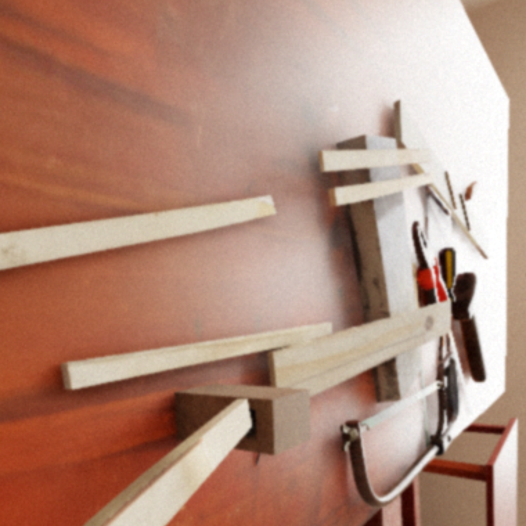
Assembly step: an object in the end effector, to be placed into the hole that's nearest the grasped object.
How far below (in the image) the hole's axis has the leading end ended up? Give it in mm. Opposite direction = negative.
-7.0
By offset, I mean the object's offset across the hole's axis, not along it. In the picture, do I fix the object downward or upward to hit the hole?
Fix it downward in the picture.
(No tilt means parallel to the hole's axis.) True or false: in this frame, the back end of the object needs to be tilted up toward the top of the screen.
True
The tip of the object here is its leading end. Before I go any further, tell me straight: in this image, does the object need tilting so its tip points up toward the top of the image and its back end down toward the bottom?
No
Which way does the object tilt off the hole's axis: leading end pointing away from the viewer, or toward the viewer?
away
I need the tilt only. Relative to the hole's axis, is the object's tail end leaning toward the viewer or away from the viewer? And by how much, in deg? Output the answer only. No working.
toward, 13°
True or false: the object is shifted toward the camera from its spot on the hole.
True
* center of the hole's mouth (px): (250, 424)
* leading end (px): (244, 412)
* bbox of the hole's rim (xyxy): [243, 408, 256, 439]
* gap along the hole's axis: 15.0 mm
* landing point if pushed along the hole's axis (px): (260, 407)
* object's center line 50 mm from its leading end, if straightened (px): (181, 431)
